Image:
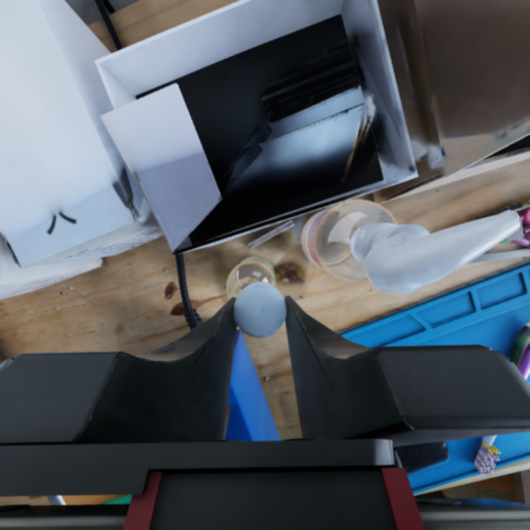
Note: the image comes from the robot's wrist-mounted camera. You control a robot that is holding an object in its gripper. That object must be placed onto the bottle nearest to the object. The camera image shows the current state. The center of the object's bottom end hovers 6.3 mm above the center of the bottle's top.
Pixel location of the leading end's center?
[260, 304]

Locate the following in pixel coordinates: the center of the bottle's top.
[245, 300]

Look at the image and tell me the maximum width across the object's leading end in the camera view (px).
47 px

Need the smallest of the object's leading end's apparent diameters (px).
46 px

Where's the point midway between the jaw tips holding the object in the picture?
[260, 294]

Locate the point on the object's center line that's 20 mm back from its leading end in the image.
[259, 311]

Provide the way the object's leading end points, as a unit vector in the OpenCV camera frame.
[0.00, -0.02, 1.00]

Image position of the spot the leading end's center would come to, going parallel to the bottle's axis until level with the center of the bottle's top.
[260, 301]

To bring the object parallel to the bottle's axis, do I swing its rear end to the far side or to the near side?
far side

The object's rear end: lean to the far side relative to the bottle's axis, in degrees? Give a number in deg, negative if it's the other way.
-7
